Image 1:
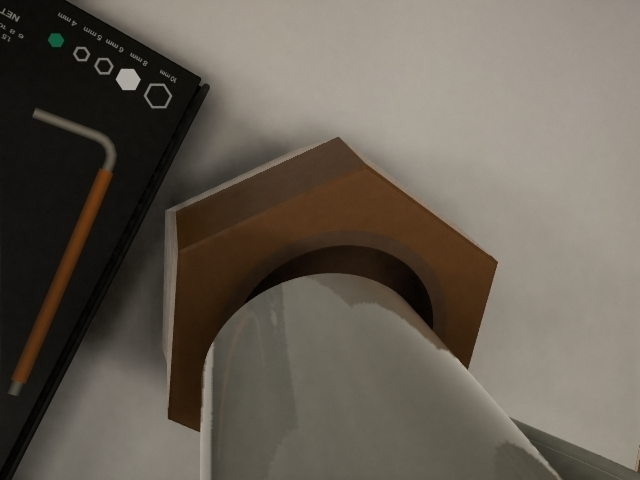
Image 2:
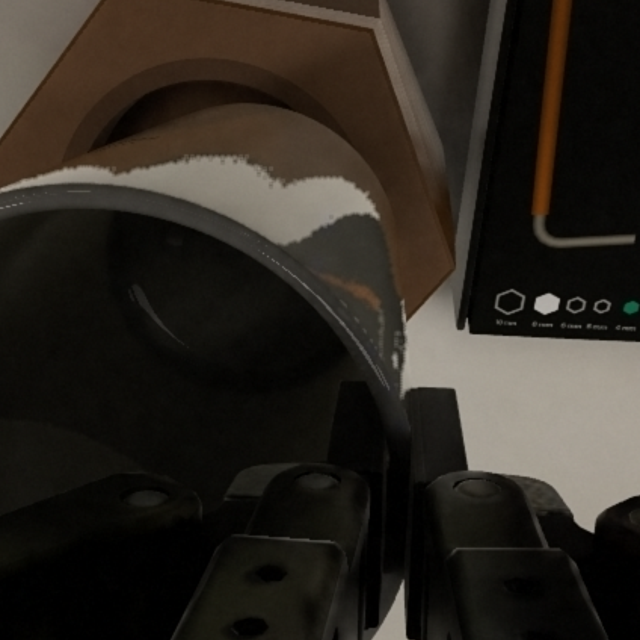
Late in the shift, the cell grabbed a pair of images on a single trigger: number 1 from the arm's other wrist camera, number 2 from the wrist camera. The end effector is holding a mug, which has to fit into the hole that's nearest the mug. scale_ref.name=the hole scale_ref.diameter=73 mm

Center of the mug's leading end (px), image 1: (318, 375)
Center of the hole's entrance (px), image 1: (335, 340)
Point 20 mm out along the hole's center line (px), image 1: (351, 374)
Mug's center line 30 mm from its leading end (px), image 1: (344, 444)
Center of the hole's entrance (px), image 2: (213, 223)
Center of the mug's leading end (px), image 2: (251, 252)
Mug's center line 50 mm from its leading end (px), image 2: (211, 317)
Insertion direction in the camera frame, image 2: [0.07, -0.33, 0.94]
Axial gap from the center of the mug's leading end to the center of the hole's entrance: 27 mm
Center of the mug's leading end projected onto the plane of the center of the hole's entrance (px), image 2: (267, 224)
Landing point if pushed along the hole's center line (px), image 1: (300, 327)
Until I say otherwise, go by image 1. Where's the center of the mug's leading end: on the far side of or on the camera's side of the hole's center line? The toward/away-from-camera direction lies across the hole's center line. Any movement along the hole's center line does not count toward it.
Camera's side
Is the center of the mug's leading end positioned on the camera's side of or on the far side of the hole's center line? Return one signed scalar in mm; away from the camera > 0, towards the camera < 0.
-11
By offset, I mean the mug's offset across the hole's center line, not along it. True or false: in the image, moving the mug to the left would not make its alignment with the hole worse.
False
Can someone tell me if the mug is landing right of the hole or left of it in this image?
It's landing left of it.
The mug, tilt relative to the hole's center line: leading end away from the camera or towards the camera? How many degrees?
0°
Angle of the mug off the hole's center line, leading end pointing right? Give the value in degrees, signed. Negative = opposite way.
0
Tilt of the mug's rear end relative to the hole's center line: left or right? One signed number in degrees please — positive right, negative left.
0
